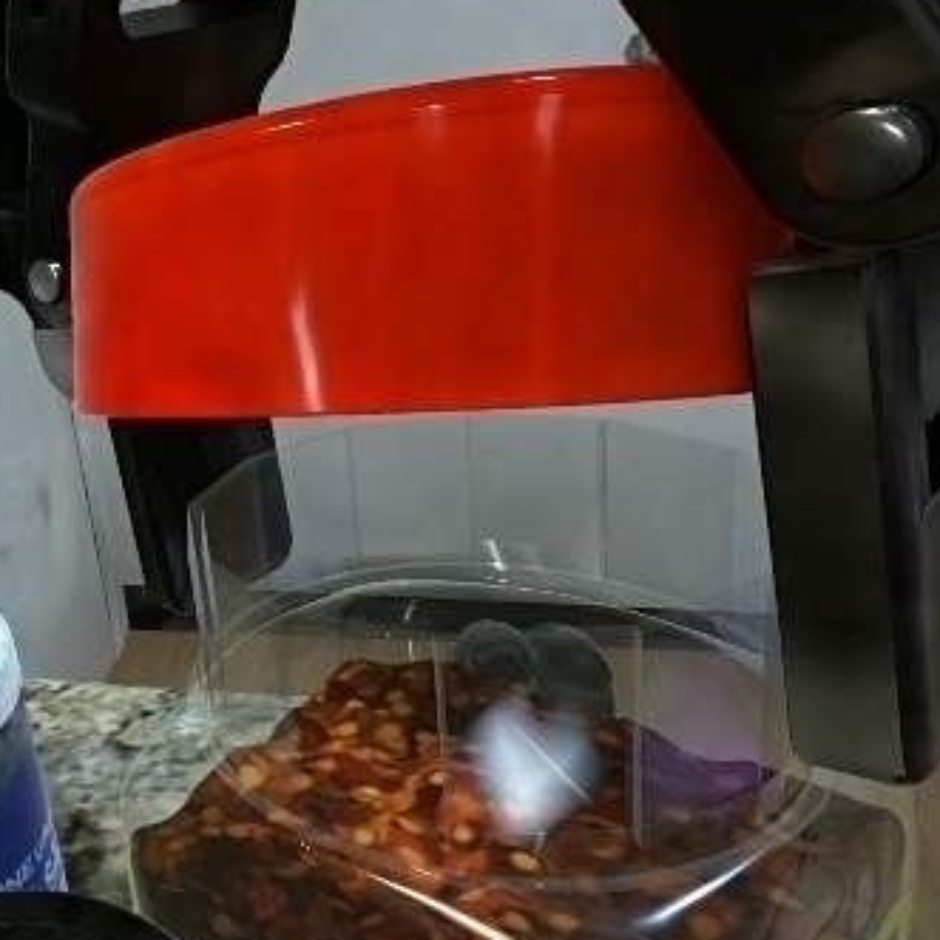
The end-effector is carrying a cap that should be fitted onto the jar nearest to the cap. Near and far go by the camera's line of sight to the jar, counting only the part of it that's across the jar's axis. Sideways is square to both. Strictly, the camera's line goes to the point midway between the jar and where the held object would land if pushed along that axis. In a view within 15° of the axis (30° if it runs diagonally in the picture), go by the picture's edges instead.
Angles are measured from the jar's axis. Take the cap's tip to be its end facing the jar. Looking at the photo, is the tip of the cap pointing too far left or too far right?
It's pointing too far left.
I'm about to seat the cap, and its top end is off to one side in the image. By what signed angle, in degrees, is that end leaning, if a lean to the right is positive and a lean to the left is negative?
3°
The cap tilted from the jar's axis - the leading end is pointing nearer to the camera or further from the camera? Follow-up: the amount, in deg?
nearer, 17 degrees
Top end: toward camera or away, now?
away
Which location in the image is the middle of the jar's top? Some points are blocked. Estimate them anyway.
(455, 504)
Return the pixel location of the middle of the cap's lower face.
(382, 398)
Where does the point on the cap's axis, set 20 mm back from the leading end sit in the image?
(379, 182)
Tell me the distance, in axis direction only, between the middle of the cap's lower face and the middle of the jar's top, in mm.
11 mm
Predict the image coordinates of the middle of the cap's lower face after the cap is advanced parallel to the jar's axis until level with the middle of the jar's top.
(391, 509)
